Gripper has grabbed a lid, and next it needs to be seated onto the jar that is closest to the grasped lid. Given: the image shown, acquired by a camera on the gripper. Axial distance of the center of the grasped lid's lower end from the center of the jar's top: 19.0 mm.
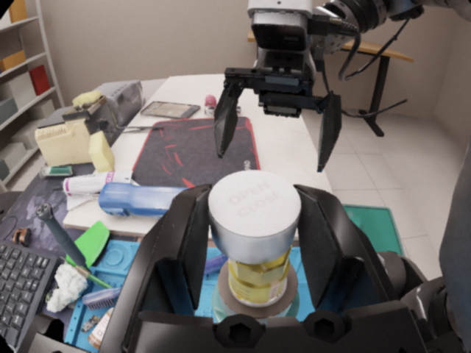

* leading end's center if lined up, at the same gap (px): [263, 221]
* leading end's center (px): [253, 227]
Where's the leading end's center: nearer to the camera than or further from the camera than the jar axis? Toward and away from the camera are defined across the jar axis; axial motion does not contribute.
nearer
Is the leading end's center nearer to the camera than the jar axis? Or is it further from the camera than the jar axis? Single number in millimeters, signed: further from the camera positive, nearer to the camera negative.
-4.0
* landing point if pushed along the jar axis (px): [251, 252]
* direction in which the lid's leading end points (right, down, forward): [0.01, 0.77, 0.64]
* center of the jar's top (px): [260, 246]
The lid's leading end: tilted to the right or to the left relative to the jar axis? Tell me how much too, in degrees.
1° left
